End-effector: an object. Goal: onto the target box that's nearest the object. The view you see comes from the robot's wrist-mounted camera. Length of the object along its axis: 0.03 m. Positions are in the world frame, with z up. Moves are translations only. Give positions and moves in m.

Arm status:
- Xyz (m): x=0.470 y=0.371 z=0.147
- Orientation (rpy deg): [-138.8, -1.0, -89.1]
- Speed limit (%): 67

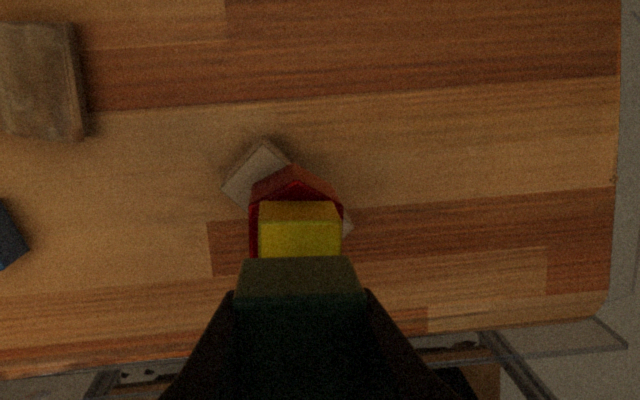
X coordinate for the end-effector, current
0.470
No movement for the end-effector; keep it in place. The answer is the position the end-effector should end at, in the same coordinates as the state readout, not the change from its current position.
x=0.470 y=0.371 z=0.147
